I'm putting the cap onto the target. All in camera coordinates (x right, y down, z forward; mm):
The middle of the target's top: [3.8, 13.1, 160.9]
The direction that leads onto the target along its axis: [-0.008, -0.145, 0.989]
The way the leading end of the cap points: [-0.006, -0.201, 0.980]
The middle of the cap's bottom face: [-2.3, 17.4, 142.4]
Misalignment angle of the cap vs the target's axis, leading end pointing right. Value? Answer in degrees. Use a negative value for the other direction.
0
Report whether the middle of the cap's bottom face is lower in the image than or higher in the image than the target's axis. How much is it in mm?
1.5 mm lower
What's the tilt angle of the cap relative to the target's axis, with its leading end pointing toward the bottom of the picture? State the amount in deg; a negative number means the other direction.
-3
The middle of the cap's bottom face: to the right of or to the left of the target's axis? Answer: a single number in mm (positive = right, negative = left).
-6.2
